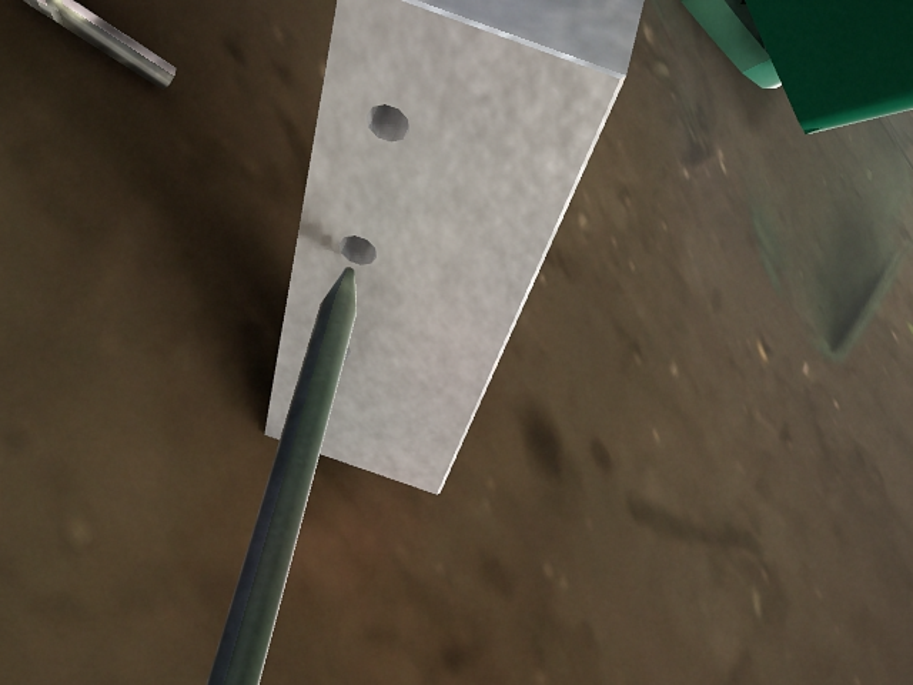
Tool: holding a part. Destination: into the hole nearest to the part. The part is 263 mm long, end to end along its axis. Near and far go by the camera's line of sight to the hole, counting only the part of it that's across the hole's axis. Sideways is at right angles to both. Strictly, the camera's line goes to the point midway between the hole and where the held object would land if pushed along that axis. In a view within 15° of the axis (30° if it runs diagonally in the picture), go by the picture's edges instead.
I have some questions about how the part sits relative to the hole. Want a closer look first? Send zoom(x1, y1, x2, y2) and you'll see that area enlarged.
zoom(230, 220, 450, 440)
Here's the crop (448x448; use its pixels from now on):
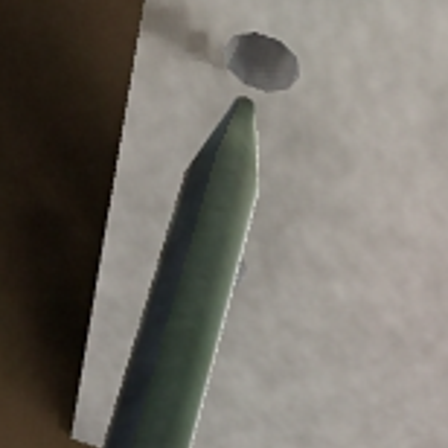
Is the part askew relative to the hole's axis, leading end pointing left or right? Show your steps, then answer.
Leading end at (243, 105)
30 mm back along its center line: (165, 380)
If it were straight, that would be at (118, 387)
The difference has a component of 40.3 px right
At about 13.83 px/mm, that's 40.3 / 13.83 = 2.9 mm
Its back end leans asin(2.9 / 30) = 6° that way, so its leading end points left
=> left
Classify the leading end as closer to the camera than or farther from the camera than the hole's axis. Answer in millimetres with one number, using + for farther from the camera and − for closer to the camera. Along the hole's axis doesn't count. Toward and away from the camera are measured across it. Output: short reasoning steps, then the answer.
Leading end at (243, 105), hole at (261, 62)
Gap along the axis ≈ 2.9 mm
Pushed straight in, it lands at (254, 81)
Its miss has a component of 20.0 px farther from the camera
Scale that way ≈ 8.15 px/mm
Offset = 20.0 / 8.15 = 2.5 mm
=> 2.5
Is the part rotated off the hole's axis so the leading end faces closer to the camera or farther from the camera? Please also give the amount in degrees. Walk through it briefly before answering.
Leading end at (243, 105)
30 mm back along its center line: (165, 380)
If it were straight, that would be at (118, 387)
The difference has a component of 21.6 px closer to the camera
At about 7.62 px/mm, that's 21.6 / 7.62 = 2.8 mm
Its back end leans asin(2.8 / 30) = 5° that way, so its leading end points farther from the camera
=> 5° farther
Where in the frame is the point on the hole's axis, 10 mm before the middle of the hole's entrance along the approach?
(223, 147)
